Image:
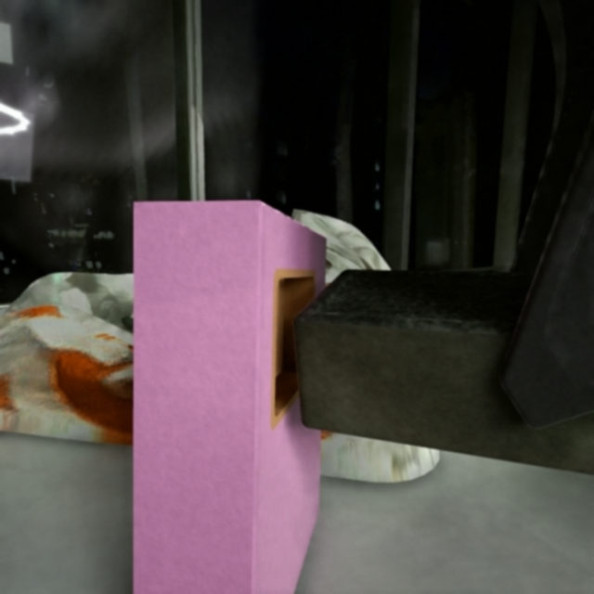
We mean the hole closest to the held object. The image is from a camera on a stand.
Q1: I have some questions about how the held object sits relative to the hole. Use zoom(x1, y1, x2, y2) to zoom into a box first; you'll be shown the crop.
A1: zoom(240, 140, 580, 480)
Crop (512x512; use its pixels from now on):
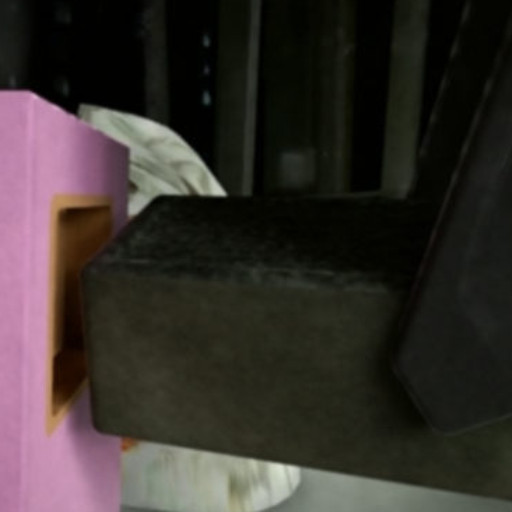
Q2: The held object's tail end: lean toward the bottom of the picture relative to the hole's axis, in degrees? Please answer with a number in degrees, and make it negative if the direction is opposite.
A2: 1
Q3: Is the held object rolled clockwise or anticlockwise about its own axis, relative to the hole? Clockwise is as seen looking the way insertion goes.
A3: anticlockwise
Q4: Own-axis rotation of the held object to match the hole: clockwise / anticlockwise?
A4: clockwise
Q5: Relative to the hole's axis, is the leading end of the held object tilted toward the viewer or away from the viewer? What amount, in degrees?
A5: away, 9 degrees
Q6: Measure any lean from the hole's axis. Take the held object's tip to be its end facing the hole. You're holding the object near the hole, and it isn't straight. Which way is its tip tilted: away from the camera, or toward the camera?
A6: away
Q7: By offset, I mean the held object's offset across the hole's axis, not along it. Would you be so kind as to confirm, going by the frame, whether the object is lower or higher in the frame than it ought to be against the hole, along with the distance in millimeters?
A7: Lower, 0.7 mm
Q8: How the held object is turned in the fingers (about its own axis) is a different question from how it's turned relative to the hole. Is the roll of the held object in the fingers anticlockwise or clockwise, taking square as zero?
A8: anticlockwise
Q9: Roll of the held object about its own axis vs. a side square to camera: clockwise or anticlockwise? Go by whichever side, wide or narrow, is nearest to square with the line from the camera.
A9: anticlockwise
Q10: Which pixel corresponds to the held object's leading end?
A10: (124, 299)
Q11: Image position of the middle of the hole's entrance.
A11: (86, 293)
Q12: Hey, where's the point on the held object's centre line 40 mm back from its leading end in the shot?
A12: (340, 317)
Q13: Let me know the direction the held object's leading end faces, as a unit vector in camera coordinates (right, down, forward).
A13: [-0.93, -0.04, 0.37]
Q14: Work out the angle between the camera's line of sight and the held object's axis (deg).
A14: 72 degrees
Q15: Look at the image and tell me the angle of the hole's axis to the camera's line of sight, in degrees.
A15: 78 degrees
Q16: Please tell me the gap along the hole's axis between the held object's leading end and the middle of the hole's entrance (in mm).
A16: 7.8 mm
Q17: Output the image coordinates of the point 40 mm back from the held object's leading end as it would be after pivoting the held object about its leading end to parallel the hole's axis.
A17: (337, 312)
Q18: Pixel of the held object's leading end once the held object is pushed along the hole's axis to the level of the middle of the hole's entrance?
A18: (86, 297)
